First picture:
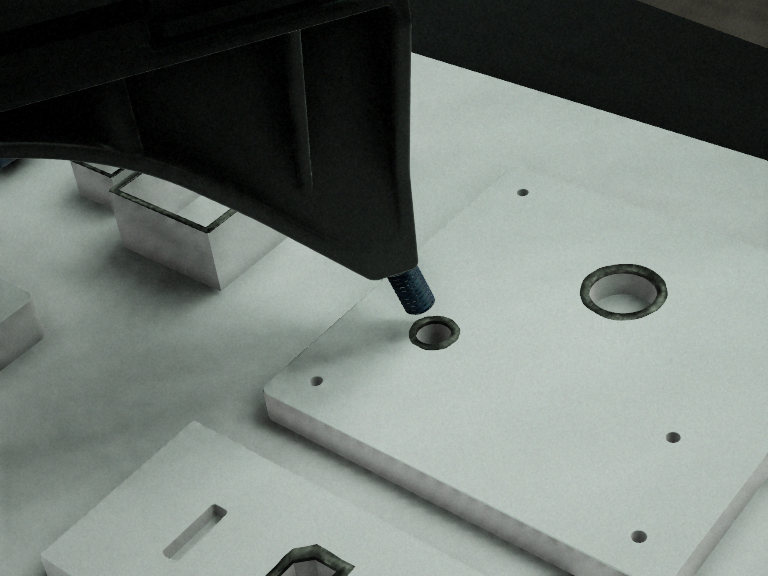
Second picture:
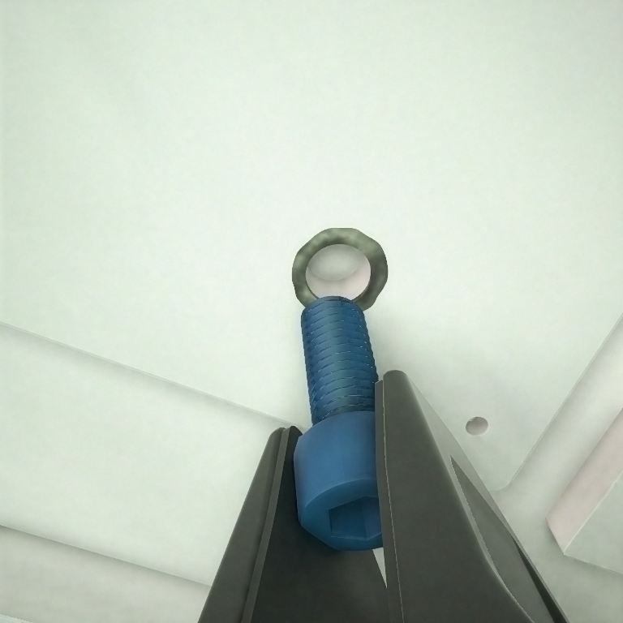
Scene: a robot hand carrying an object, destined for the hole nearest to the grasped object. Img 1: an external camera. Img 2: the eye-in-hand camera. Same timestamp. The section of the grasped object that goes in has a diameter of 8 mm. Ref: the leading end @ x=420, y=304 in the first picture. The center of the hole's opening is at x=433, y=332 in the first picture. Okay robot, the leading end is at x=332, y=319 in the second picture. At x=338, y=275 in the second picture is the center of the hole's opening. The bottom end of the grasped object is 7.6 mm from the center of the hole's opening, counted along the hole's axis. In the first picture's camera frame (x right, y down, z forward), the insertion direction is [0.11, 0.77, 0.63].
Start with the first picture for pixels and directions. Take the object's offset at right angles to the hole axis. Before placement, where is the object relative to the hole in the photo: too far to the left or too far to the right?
It's too far to the left.

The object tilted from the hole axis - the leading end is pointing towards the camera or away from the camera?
Towards

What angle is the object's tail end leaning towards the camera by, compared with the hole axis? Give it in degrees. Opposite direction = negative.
-2

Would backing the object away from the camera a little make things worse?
Yes

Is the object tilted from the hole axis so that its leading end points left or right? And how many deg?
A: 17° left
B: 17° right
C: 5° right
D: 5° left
B

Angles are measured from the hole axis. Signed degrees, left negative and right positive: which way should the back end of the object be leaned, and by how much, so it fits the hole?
+17°
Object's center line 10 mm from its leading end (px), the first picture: x=404, y=275
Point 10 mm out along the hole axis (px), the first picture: x=429, y=301
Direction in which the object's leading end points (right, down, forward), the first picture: [0.40, 0.72, 0.56]
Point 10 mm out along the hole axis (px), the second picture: x=344, y=305
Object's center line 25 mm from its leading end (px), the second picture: x=360, y=488
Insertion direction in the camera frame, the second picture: [-0.04, -0.40, 0.91]
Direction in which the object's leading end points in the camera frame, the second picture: [-0.09, -0.65, 0.75]
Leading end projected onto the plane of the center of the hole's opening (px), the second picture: x=328, y=296
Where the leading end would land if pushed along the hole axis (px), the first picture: x=423, y=327

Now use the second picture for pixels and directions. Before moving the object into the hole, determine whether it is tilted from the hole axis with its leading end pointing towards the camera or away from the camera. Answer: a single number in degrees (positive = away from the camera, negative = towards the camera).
-18
